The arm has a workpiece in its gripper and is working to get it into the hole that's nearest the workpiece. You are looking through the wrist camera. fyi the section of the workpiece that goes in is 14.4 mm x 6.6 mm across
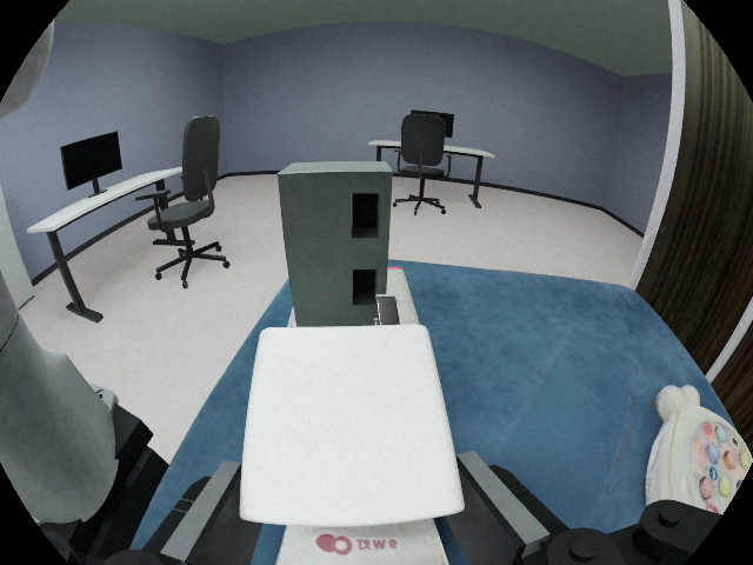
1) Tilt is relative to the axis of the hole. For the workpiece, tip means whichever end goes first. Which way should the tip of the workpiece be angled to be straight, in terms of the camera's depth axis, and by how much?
Away from the camera, 13.6°
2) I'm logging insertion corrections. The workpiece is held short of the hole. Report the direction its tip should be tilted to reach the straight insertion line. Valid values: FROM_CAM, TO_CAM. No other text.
FROM_CAM
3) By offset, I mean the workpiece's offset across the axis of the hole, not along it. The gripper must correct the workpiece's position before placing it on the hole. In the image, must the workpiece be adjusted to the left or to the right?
To the left
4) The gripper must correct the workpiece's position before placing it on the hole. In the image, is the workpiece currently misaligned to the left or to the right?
To the right
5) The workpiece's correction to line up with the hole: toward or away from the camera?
Away
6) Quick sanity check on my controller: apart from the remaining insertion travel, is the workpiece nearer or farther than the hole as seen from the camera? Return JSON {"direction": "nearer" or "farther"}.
{"direction": "nearer"}
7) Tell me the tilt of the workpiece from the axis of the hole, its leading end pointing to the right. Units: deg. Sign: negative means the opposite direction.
-1.0
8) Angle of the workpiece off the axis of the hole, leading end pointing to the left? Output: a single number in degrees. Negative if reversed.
1.0
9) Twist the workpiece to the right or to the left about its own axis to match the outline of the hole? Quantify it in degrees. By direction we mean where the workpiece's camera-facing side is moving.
Left, 0.7°
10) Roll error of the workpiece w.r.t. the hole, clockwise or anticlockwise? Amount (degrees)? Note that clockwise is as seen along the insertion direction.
Clockwise, 0.7°
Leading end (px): (383, 307)
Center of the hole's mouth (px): (364, 288)
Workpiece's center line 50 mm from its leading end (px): (402, 450)
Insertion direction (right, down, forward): [-0.06, -0.52, 0.85]
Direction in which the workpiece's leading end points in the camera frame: [-0.09, -0.71, 0.70]
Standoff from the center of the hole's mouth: 26.1 mm
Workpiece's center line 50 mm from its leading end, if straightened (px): (399, 436)
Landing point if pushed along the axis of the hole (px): (379, 271)
